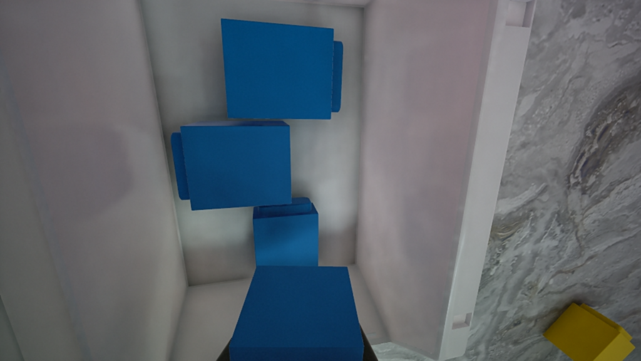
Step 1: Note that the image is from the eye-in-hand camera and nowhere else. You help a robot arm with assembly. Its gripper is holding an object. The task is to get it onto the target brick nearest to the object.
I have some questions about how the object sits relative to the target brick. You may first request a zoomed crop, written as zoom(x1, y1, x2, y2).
zoom(180, 91, 450, 361)
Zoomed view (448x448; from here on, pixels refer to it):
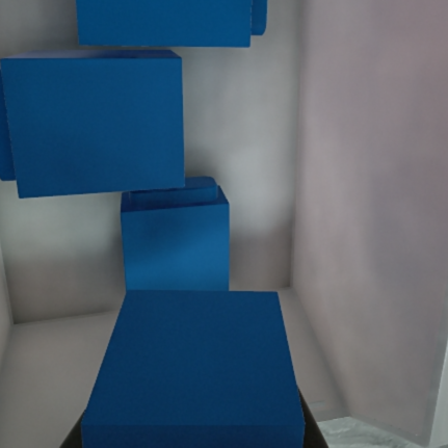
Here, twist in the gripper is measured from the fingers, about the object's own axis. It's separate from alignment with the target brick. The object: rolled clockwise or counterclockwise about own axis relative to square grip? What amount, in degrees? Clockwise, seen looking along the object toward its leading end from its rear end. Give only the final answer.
clockwise, 1.5°
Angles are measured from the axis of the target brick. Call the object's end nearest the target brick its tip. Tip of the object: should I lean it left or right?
Left.
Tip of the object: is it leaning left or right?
Right.
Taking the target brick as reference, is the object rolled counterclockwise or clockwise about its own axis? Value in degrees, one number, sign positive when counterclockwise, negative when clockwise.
-1.6
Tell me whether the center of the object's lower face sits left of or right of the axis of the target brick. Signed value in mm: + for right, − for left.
1
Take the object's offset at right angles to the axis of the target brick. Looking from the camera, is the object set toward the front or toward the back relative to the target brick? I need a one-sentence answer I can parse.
It is set toward the back.
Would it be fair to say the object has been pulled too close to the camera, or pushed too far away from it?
pushed
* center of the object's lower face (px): (201, 364)
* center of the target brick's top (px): (178, 266)
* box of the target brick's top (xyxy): [119, 202, 230, 327]
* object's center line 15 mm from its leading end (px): (198, 423)
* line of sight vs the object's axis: 43.2°
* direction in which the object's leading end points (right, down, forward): [-0.03, -0.29, 0.96]
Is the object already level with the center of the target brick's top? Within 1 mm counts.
no
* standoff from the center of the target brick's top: 38 mm
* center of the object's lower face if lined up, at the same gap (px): (194, 355)
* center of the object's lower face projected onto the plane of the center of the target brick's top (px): (183, 273)
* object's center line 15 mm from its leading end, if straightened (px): (212, 421)
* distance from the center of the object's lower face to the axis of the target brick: 3 mm
